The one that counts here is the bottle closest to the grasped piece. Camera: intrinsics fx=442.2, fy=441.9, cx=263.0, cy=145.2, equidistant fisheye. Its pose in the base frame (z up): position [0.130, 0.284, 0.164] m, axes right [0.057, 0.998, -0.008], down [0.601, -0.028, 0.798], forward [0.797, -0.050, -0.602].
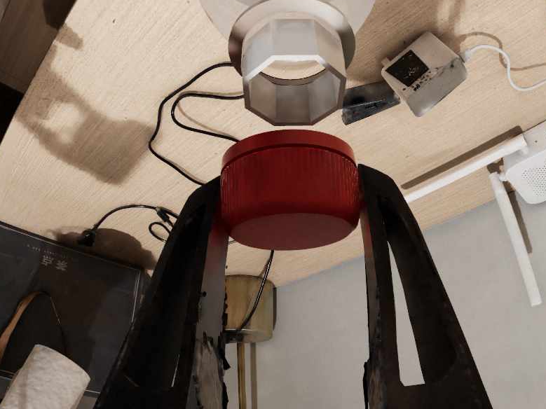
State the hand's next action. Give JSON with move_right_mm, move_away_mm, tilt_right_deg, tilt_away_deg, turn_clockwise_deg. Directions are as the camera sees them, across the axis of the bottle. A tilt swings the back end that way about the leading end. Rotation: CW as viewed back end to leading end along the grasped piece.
{"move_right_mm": 2.1, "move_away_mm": -8.5, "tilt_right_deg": -1, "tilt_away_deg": -8, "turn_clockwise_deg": 0}
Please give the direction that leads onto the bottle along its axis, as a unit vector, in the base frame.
[0.00, 0.00, -1.00]
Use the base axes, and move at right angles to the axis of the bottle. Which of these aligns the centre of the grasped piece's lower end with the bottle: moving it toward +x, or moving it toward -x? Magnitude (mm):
8.5 mm -x
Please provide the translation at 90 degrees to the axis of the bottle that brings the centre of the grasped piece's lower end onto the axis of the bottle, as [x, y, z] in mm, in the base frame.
[-8.5, 1.9, 0.0]
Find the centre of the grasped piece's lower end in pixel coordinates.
(288, 163)
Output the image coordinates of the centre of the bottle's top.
(294, 93)
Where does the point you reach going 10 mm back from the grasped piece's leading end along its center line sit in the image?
(290, 204)
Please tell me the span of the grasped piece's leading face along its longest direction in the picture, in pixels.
134
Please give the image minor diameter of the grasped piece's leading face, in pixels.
61
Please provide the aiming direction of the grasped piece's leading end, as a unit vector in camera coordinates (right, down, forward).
[-0.02, -0.87, 0.49]
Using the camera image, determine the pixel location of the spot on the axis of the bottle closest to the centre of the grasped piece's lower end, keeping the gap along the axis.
(296, 140)
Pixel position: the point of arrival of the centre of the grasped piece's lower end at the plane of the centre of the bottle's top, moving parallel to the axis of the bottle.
(286, 117)
